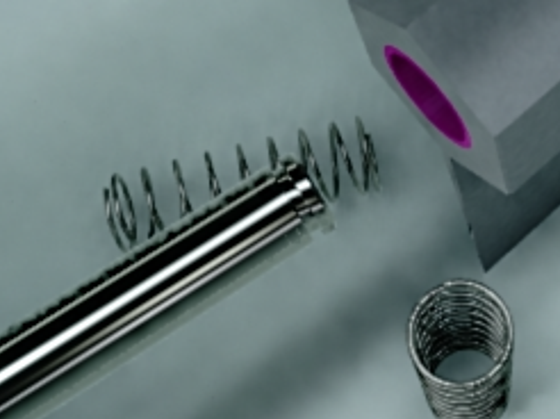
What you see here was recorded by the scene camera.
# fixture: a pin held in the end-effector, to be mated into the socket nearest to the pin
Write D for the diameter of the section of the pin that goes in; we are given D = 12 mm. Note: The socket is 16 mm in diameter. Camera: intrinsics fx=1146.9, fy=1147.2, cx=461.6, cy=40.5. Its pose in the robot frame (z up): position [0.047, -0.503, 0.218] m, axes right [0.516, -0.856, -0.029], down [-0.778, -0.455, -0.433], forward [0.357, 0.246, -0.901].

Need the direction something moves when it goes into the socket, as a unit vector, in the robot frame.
[0.96, -0.29, 0.00]
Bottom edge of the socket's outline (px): [463, 141]
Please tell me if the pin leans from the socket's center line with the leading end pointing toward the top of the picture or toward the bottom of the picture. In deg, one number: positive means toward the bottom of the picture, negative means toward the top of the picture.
7.7
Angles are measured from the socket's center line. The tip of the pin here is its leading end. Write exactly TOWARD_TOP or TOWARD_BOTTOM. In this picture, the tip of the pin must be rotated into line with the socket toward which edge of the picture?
TOWARD_TOP
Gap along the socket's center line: 20.4 mm
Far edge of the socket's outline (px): [418, 105]
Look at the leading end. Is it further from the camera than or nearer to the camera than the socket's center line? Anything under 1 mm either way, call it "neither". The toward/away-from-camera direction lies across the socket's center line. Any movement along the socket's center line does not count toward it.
Nearer
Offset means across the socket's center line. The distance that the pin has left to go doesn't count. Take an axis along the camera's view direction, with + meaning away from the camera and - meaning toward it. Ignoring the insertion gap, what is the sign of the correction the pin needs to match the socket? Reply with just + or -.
+
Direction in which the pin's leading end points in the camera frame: [0.83, -0.52, 0.20]
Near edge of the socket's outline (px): [437, 89]
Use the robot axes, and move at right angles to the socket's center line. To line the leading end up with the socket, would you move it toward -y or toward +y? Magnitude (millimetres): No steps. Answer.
+y, 0.8 mm
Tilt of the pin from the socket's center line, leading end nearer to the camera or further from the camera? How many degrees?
Nearer, 4.0 degrees
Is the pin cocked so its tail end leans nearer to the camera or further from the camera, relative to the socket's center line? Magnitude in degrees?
Further, 4.0 degrees
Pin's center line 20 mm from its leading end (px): [184, 271]
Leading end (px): [315, 188]
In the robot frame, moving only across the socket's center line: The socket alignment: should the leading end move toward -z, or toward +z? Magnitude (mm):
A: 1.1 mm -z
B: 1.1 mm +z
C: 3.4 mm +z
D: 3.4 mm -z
D
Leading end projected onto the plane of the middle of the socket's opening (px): [430, 92]
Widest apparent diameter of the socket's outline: 114 px
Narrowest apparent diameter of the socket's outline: 25 px
